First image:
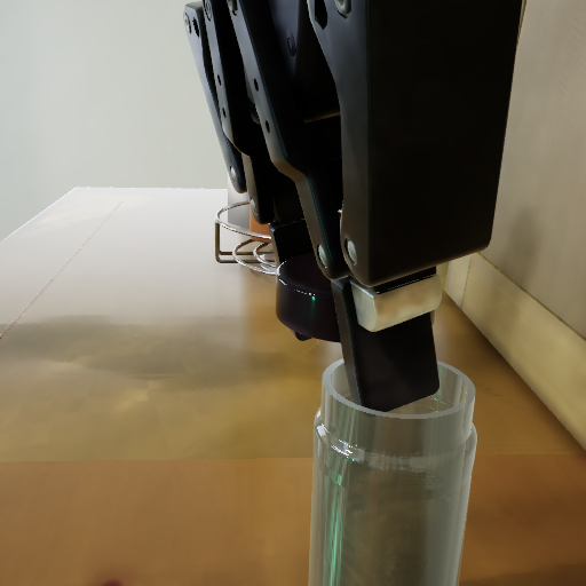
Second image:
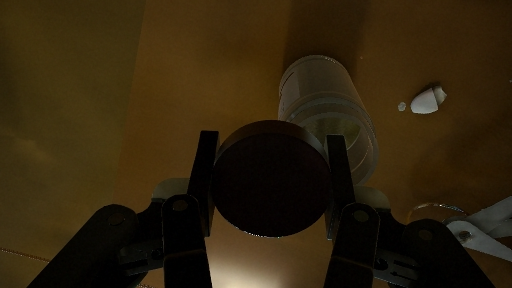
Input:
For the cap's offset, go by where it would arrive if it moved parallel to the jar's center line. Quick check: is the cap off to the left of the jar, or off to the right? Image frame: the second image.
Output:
It's off to the left.
